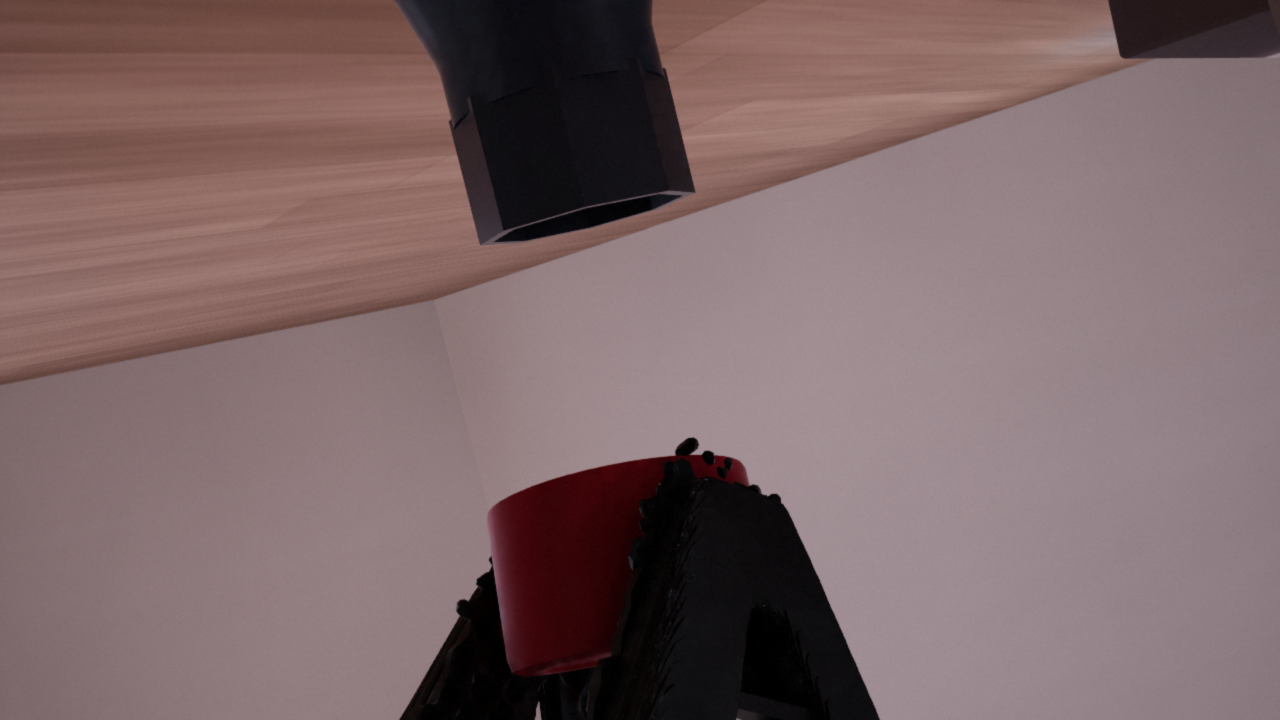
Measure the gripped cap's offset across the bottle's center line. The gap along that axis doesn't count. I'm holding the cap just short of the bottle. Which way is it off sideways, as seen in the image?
Left.

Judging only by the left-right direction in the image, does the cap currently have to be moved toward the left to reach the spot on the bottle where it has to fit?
No

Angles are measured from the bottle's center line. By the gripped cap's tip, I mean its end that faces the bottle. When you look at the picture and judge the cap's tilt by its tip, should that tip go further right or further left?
The tip should go further left.

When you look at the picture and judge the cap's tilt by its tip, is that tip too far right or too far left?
The tip is too far right.

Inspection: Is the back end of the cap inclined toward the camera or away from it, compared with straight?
The back end is inclined 21.5° toward the camera.

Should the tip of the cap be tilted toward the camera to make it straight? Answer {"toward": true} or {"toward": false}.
{"toward": true}

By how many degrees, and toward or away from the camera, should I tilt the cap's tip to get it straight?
21.5 degrees, toward the camera.
